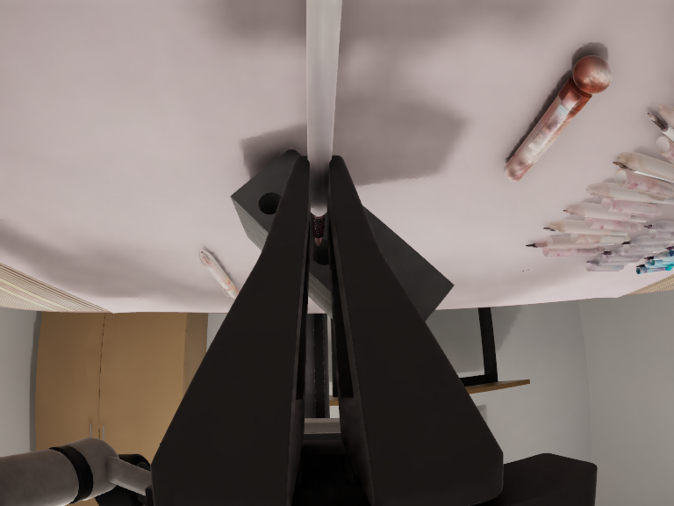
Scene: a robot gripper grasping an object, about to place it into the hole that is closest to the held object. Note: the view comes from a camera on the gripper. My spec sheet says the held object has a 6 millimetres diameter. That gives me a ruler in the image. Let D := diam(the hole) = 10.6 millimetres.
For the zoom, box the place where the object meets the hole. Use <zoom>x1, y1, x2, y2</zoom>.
<zoom>260, 180, 370, 290</zoom>
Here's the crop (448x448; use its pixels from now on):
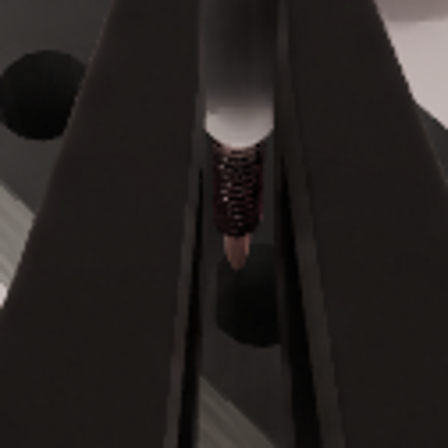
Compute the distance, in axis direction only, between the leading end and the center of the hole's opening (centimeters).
1.21 cm
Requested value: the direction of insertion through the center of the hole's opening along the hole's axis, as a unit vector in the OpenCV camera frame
[-0.06, 0.36, 0.93]
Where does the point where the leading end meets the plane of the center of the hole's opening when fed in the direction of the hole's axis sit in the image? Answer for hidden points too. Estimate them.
(235, 314)
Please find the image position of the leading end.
(237, 266)
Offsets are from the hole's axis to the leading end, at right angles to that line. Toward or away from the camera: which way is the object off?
Toward the camera
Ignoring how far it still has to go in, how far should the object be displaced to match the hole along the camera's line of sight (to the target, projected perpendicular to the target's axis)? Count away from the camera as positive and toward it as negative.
+2.2 mm
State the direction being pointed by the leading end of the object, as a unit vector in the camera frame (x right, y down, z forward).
[-0.05, 0.46, 0.88]
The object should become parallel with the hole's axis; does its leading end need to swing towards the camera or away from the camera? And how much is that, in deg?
Away, 7°
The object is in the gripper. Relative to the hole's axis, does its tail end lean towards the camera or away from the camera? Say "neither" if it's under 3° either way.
Away
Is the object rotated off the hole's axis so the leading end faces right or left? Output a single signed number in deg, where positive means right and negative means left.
+1
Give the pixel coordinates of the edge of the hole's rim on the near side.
(259, 347)
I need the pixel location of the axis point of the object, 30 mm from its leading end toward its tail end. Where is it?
(239, 54)
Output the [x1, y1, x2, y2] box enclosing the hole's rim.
[207, 244, 316, 346]
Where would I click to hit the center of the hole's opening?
(262, 294)
